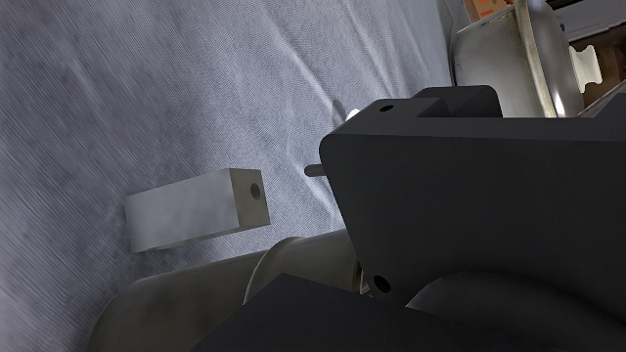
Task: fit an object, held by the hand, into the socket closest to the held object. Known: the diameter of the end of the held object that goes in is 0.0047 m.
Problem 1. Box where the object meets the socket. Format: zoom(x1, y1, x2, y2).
zoom(240, 120, 350, 230)
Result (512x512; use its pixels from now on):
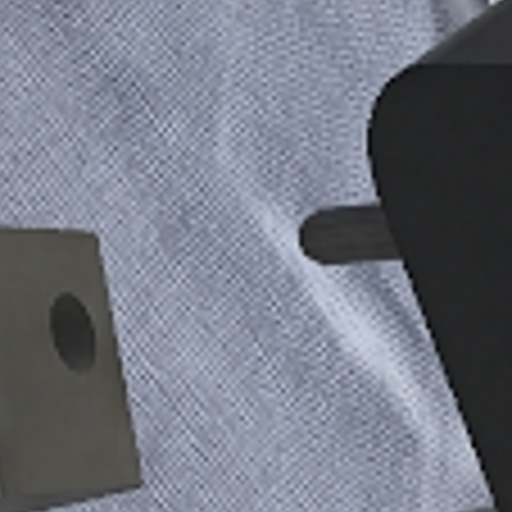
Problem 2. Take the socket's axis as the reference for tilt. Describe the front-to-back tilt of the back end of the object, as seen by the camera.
Leaning toward the camera
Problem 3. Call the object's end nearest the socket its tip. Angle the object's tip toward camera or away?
toward
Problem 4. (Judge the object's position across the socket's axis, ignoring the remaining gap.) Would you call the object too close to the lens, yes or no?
No
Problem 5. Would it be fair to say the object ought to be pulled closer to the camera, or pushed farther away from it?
pulled
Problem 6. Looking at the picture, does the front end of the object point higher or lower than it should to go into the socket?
higher
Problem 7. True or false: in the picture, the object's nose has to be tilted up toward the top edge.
False
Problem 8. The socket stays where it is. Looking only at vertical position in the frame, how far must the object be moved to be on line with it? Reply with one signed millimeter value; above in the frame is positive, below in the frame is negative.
-2 mm
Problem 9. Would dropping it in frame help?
Yes
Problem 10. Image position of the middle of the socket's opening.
[73, 333]
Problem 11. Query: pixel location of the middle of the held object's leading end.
[309, 238]
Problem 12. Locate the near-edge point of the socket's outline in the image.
[52, 339]
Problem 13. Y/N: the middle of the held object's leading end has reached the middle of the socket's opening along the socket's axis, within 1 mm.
no
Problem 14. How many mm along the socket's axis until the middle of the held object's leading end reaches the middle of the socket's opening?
20 mm
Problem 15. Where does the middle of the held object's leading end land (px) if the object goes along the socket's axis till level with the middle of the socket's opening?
[87, 298]
